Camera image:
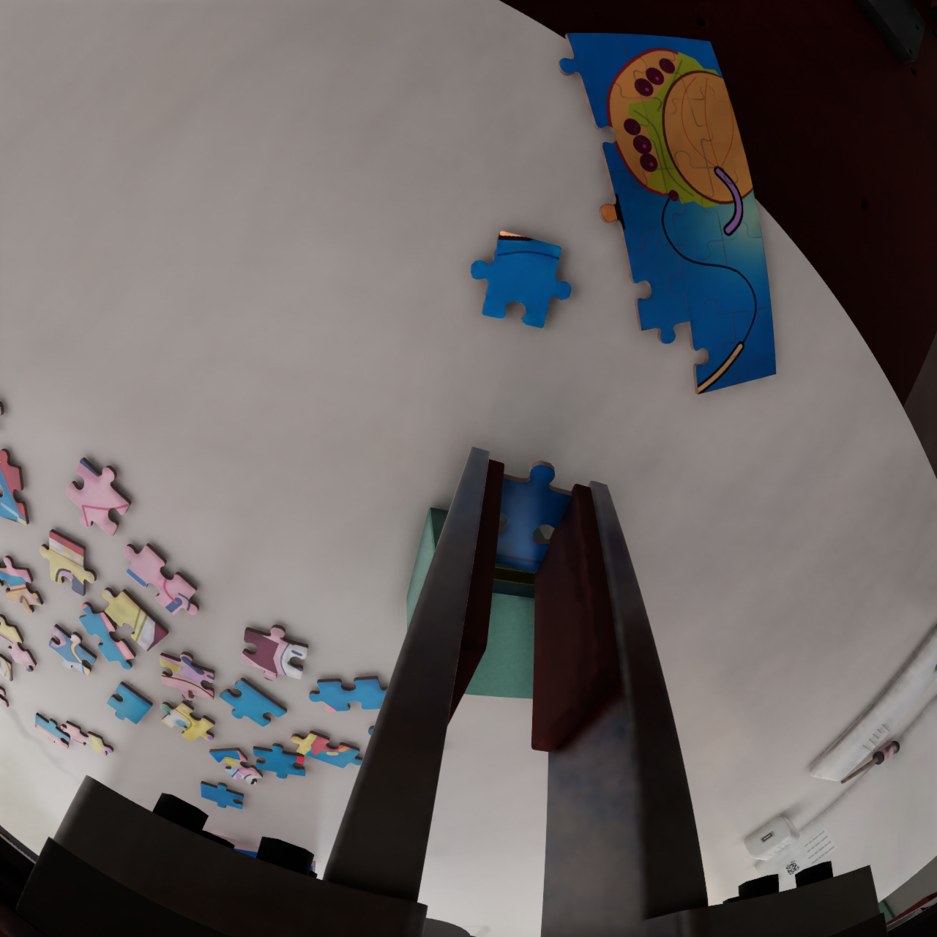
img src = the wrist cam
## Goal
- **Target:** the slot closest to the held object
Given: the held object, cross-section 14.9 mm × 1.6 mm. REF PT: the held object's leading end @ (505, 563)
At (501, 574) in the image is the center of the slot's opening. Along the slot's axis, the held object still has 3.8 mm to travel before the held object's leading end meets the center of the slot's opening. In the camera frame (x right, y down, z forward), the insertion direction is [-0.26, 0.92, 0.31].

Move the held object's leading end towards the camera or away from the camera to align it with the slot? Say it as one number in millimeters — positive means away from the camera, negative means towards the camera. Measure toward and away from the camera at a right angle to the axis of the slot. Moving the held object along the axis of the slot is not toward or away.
1.9

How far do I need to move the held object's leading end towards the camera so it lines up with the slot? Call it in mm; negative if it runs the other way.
-1.9

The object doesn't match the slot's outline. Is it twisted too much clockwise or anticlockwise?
clockwise

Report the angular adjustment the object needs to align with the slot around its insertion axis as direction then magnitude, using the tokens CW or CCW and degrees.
CCW 9

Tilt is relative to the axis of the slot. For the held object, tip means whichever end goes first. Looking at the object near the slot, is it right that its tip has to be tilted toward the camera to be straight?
Yes

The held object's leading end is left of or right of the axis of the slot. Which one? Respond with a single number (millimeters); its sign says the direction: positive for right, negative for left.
-0.1

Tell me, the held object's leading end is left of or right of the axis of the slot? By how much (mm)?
Left, 0.1 mm

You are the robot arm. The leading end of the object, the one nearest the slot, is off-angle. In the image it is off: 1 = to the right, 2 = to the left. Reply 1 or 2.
2

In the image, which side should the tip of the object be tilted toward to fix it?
Right

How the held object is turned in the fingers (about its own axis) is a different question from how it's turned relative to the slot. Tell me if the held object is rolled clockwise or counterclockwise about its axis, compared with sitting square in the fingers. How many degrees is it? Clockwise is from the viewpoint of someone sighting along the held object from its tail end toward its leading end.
Counterclockwise, 1°
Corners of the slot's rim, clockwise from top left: (459, 562), (538, 574), (543, 585), (462, 573)
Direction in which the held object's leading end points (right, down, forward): [-0.24, 0.81, 0.53]
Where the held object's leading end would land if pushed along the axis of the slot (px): (500, 578)
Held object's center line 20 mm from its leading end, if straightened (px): (535, 474)
